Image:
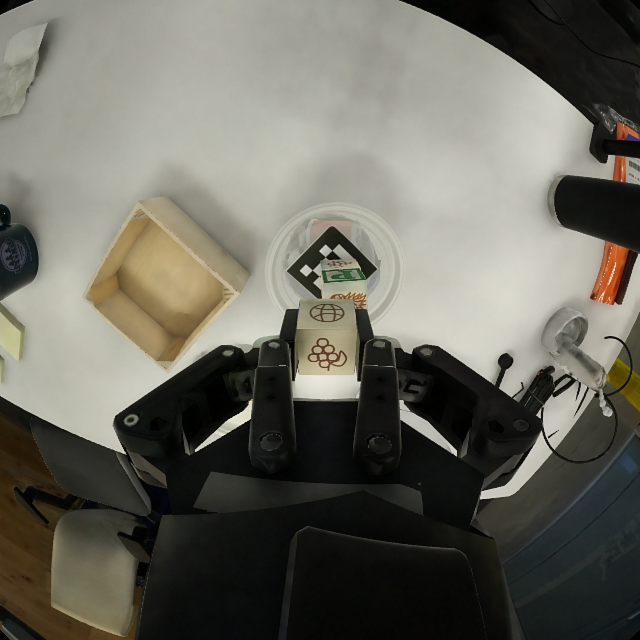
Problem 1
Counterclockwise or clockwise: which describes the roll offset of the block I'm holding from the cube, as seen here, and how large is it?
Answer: Clockwise, 4°.
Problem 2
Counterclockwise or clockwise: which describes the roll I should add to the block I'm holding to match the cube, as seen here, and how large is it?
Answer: Counterclockwise, 4°.
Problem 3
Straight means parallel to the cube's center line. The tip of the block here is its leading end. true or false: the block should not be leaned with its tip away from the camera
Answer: false
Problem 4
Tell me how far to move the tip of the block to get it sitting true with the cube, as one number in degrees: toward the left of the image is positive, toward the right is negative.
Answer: 5°
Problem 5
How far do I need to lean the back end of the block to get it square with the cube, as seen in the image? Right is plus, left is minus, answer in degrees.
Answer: 5°
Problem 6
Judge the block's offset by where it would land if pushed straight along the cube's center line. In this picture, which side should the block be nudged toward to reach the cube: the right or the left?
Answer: It should be nudged toward the right.
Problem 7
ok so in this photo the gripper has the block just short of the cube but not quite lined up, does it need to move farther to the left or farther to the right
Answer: farther to the right
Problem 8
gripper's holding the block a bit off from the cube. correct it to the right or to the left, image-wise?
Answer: to the right
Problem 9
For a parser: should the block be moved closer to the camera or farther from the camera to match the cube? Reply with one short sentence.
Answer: It should be moved farther from the camera.
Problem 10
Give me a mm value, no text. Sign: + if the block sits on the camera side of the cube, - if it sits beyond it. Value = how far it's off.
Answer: 5.3
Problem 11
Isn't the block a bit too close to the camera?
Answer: Yes
